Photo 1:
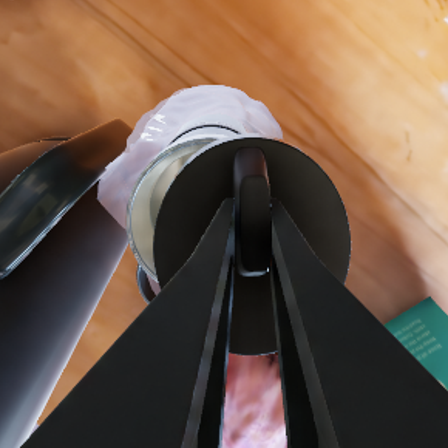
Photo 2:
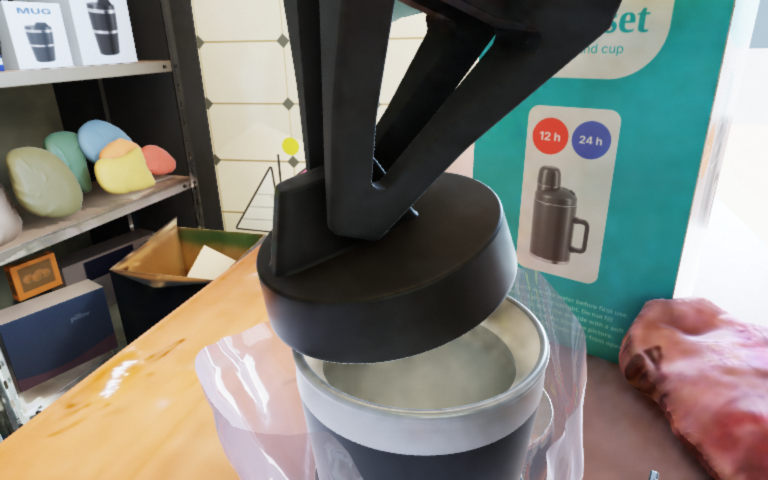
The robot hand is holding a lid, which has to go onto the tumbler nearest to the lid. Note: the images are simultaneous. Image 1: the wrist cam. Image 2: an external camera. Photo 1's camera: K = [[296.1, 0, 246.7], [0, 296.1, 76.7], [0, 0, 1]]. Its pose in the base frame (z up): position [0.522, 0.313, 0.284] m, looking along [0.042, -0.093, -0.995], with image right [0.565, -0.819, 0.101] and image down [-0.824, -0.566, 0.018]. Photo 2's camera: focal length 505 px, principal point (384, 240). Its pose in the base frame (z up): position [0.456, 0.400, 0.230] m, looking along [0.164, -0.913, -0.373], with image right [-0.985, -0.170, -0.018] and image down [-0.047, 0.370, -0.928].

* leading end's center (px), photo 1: (250, 225)
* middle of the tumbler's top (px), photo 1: (208, 218)
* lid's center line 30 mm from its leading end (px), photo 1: (257, 251)
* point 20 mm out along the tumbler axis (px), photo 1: (206, 244)
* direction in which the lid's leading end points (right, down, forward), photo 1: [-0.06, 0.23, 0.97]
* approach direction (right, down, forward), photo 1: [-0.10, -0.02, 0.99]
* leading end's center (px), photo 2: (389, 273)
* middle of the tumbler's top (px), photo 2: (418, 327)
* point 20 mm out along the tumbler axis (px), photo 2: (418, 261)
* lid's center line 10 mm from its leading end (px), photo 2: (381, 245)
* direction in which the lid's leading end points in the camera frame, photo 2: [0.22, 0.84, 0.49]
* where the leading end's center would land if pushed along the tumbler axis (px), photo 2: (389, 300)
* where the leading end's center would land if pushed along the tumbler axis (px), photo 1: (248, 215)
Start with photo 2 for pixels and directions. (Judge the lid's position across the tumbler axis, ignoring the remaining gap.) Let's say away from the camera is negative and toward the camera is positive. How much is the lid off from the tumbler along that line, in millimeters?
-15.4 mm
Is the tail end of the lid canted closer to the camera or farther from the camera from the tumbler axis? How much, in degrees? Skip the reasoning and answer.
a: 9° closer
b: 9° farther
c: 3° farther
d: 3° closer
a
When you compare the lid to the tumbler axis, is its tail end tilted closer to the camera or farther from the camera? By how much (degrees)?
closer, 9°
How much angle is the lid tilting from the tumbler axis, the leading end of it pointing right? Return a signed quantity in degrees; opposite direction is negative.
+12
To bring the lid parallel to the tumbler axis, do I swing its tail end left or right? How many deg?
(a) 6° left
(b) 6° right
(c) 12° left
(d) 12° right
d
